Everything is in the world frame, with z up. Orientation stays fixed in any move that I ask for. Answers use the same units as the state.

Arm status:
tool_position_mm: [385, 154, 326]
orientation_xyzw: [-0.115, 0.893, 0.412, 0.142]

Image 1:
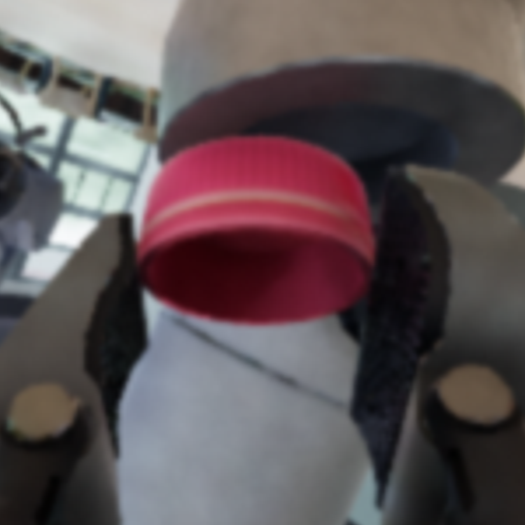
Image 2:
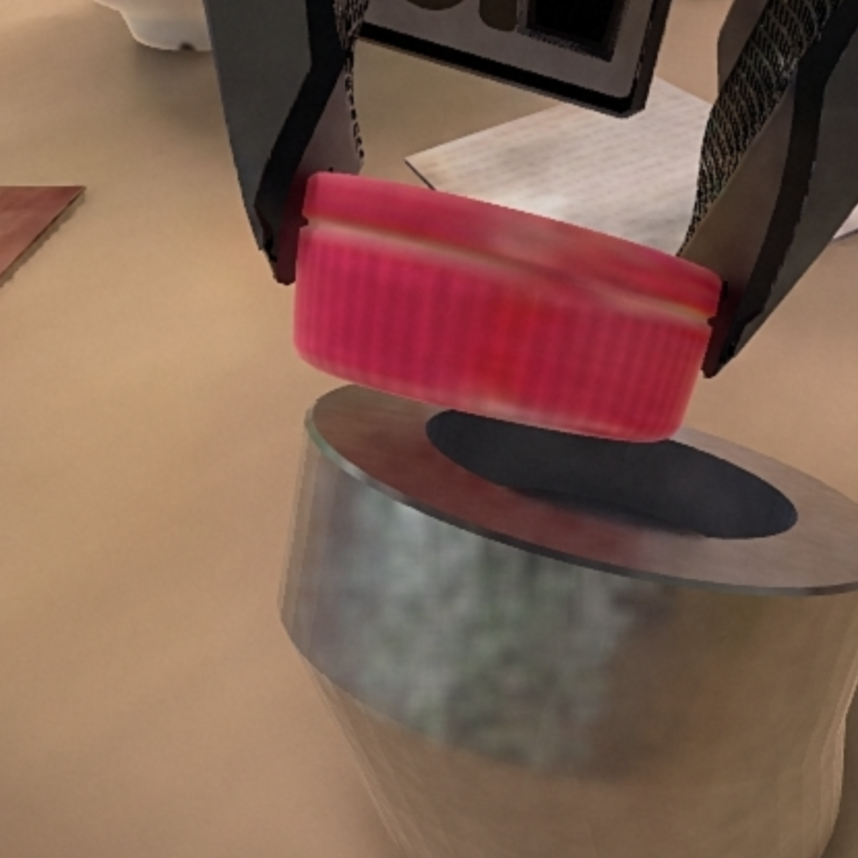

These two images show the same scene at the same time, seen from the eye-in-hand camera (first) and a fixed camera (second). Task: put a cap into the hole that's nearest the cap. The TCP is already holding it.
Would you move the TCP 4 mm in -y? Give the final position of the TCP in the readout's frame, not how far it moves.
[385, 150, 326]
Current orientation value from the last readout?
[-0.115, 0.893, 0.412, 0.142]
